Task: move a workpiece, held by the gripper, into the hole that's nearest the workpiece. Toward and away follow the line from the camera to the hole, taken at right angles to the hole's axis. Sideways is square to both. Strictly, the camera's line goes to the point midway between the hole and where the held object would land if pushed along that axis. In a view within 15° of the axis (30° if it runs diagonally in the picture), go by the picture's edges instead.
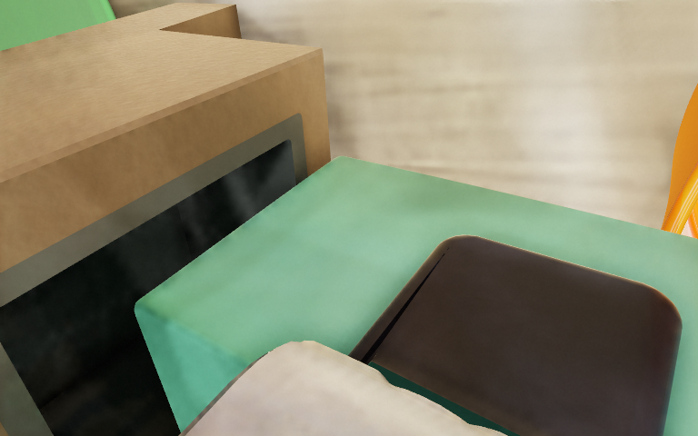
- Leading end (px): [269, 314]
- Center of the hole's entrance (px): [211, 333]
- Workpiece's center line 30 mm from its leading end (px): [453, 403]
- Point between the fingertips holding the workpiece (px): [534, 343]
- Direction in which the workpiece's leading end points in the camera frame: [-0.83, -0.26, 0.50]
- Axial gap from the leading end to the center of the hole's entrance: 2.3 mm
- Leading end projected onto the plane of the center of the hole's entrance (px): [257, 309]
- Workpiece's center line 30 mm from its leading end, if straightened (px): [455, 400]

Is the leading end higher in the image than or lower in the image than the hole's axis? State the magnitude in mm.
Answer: Higher, 5.9 mm

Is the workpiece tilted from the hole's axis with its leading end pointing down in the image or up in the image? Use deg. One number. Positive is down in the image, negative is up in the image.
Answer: -0.7

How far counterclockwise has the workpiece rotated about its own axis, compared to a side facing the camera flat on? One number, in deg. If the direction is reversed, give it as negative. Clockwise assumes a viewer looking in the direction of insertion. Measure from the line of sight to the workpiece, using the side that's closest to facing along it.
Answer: -35.4

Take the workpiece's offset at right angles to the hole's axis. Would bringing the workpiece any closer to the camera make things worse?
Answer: No

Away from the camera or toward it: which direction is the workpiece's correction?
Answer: Toward the camera.

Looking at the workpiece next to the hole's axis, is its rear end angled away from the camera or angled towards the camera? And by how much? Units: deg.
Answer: Towards, 0.9 degrees

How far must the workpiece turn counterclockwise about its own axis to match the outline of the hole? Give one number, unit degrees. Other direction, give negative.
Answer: -1.0
